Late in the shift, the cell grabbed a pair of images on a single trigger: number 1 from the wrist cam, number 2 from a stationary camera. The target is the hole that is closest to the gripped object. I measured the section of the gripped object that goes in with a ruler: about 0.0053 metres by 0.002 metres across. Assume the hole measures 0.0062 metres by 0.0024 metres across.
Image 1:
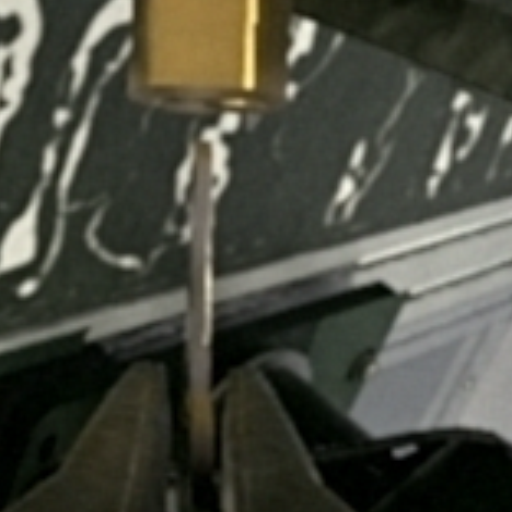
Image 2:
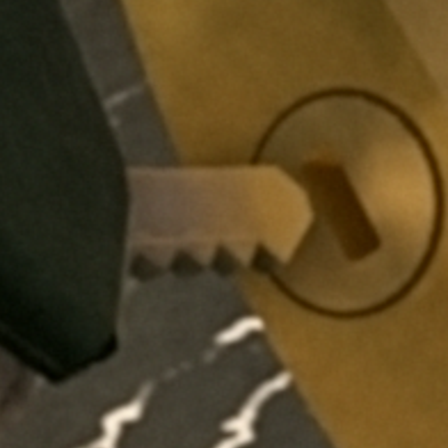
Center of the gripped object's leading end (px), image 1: x=203, y=140
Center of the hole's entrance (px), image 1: x=209, y=105
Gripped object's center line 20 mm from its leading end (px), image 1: x=197, y=338
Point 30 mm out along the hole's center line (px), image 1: x=197, y=399
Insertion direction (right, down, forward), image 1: [0.04, -0.99, -0.10]
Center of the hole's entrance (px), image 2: x=340, y=204
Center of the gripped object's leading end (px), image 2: x=295, y=207
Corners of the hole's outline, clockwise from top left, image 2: x=296, y=164, x=329, y=140, x=386, y=244, x=352, y=268
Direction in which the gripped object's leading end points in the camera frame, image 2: [0.60, -0.15, 0.79]
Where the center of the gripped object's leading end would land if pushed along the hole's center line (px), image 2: x=331, y=202
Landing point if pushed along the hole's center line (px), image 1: x=204, y=104

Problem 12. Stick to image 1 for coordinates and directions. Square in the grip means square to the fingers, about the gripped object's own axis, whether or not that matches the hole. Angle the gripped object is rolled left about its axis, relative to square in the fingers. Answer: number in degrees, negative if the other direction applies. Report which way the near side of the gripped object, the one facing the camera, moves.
-5

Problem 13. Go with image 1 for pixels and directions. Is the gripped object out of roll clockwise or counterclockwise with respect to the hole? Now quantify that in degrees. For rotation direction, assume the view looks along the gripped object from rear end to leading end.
7° clockwise

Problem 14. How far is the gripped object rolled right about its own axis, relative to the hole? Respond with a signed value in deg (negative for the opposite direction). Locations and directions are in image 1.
7

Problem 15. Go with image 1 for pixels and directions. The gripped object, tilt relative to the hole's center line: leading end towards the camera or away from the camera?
Away

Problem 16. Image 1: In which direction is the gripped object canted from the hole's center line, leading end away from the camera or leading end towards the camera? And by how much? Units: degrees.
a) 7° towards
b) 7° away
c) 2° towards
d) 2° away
d

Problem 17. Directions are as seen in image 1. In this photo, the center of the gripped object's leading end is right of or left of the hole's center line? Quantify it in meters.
0.0005 m left

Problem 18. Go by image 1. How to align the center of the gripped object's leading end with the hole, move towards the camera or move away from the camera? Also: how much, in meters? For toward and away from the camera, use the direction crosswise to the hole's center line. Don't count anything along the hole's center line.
0.0003 m away

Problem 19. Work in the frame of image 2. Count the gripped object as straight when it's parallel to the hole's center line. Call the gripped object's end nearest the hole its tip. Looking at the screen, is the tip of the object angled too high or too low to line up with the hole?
Too low

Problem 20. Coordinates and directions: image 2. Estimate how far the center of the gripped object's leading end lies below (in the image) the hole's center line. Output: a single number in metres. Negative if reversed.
-0.0001

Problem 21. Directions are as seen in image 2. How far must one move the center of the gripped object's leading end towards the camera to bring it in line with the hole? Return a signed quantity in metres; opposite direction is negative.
0.0006

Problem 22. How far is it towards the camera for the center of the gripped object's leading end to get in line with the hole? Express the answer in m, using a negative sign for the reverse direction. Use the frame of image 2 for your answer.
0.0006
